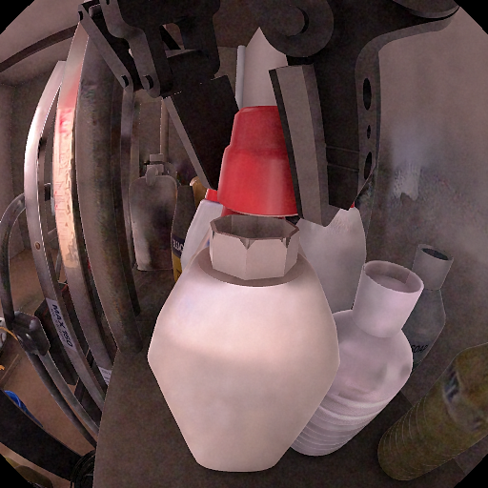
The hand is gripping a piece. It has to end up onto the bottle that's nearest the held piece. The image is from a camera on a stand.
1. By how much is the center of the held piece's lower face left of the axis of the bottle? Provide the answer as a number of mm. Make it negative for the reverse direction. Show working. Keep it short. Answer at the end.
Lower end at [271, 196], bottle at [253, 224]
Gap along the axis ≈ 8.2 mm
Pushed straight on, it lands at [269, 220]
Its miss has a component of 15.5 px right
Scale that way ≈ 3.12 px/mm
Offset = 15.5 / 3.12 = 5.0 mm
So: -5.0
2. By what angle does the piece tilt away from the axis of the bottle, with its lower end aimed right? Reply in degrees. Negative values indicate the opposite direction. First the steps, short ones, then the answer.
Lower end at [271, 196]
20 mm back along its center line: [271, 134]
If it were straight, that would be at [275, 134]
The difference has a component of 4.1 px left
At about 3.29 px/mm, that's 4.1 / 3.29 = 1.2 mm
Its rear end leans asin(1.2 / 20) = 3° that way, so its lower end points right
So: +3
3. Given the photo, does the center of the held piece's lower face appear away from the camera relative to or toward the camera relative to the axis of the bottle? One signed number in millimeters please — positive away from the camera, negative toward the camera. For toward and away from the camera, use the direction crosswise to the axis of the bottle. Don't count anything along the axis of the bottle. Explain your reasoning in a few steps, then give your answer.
Lower end at [271, 196], bottle at [253, 224]
Gap along the axis ≈ 8.2 mm
Pushed straight on, it lands at [269, 220]
Its miss has a component of 4.9 px away from the camera
Scale that way ≈ 0.84 px/mm
Offset = 4.9 / 0.84 = 5.8 mm
So: +5.8
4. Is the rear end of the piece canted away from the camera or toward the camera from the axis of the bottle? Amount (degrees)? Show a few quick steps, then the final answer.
If it were straight, the piece would be seen about 81° from end-on
It's seen about 71° from end-on
Its rear end leans 81 - 71 = 10° toward the camera, so its lower end points away from the camera
So: toward, 10°
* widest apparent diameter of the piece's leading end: 108 px
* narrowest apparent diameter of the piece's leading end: 36 px
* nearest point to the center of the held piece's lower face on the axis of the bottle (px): [255, 198]
